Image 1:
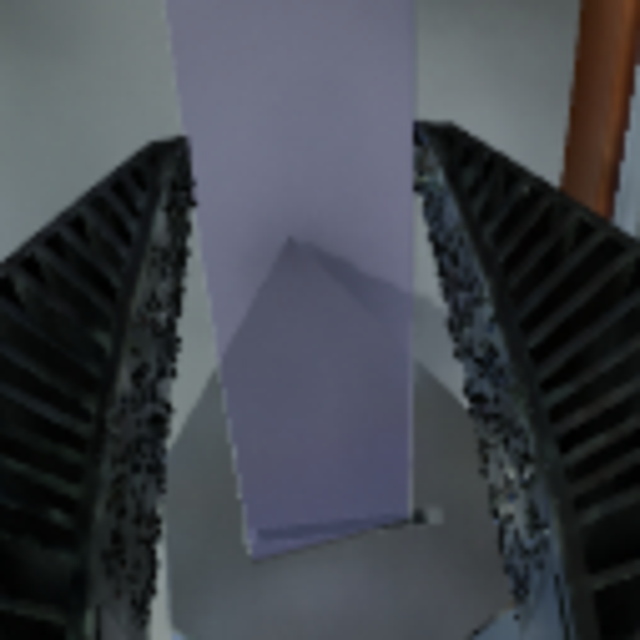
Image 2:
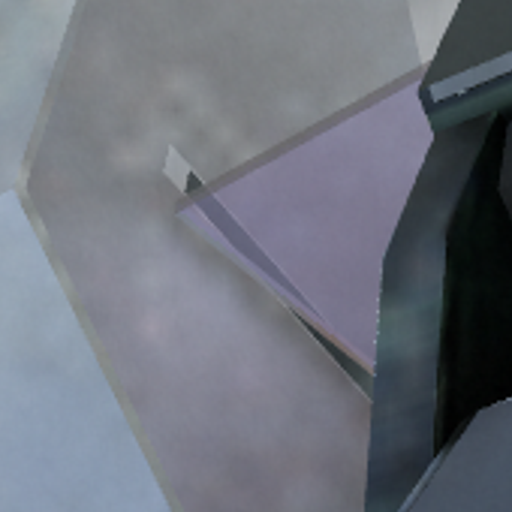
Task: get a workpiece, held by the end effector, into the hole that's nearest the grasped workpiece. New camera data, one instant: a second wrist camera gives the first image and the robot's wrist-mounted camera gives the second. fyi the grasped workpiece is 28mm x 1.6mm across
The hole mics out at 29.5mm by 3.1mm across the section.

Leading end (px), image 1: (331, 539)
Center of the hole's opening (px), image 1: (342, 526)
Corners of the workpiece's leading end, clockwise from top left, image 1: (251, 556), (408, 513), (411, 520), (253, 563)
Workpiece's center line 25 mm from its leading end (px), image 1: (325, 457)
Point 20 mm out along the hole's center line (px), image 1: (344, 459)
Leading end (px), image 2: (285, 296)
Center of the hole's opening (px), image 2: (290, 295)
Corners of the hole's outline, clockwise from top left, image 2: (189, 168), (388, 391), (385, 416), (184, 192)
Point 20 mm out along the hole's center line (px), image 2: (484, 199)
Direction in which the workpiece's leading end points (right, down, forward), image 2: [-0.82, 0.47, 0.32]
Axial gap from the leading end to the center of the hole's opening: 1.8 mm
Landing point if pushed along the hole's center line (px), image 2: (268, 305)
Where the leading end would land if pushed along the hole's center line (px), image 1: (331, 544)

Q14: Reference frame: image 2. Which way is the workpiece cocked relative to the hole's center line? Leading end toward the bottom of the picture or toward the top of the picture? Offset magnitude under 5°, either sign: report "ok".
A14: ok

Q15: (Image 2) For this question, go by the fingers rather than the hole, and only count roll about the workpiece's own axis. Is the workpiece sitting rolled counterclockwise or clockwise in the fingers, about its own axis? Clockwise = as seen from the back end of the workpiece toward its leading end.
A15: Counterclockwise

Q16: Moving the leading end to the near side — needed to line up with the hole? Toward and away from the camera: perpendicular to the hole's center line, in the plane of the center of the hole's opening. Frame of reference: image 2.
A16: No

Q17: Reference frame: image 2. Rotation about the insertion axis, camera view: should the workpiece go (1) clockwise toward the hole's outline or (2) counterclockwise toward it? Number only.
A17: 1

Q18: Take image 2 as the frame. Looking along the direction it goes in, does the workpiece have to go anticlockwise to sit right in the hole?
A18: No

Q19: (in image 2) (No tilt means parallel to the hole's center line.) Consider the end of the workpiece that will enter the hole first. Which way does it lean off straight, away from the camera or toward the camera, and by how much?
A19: Away from the camera, 3°

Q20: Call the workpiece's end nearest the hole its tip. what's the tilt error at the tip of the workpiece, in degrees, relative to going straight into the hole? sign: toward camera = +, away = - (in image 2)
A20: -3°
